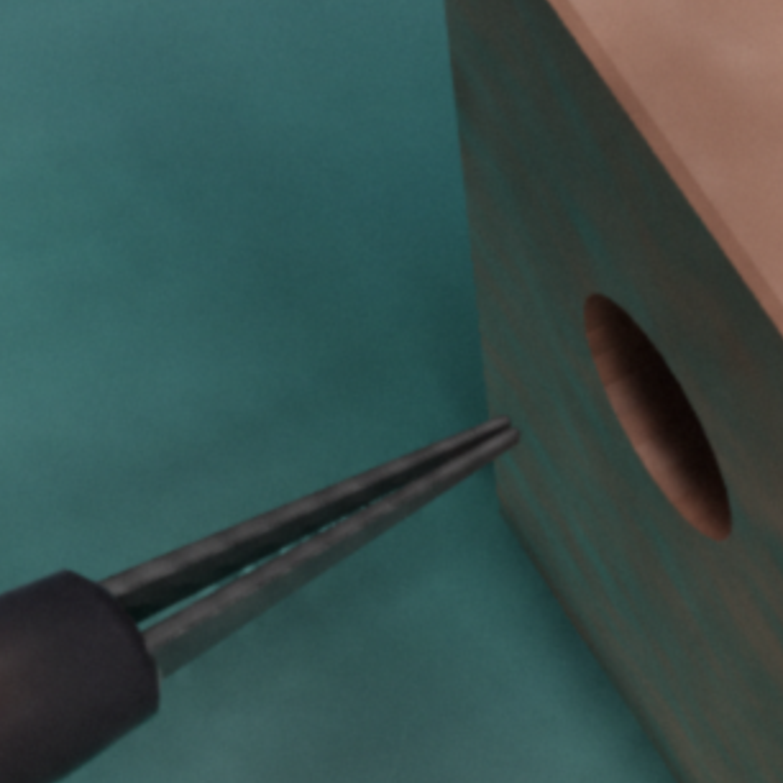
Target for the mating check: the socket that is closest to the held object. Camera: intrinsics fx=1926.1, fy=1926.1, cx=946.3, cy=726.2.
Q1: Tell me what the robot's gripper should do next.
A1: Swing the held object's tail end 9° further from the camera, pivoting on its leading end. Move the held object 3.1 mm toward the bottom of the picture and 4.6 mm nearer to the camera. Then guide it straight in.

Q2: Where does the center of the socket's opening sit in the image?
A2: (656, 420)

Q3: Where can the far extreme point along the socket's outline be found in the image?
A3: (626, 434)

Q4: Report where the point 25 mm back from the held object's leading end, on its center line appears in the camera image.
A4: (71, 663)

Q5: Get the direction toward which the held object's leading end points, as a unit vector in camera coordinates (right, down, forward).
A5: [0.73, -0.51, 0.45]

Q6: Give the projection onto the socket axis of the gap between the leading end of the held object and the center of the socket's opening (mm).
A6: 5.8 mm

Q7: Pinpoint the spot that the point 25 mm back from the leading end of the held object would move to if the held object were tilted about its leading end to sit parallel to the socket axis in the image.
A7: (64, 659)

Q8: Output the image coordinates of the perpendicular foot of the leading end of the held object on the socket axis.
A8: (559, 471)

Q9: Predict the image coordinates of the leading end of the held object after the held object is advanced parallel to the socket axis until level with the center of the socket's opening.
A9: (608, 378)

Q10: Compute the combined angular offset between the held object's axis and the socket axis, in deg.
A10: 9°
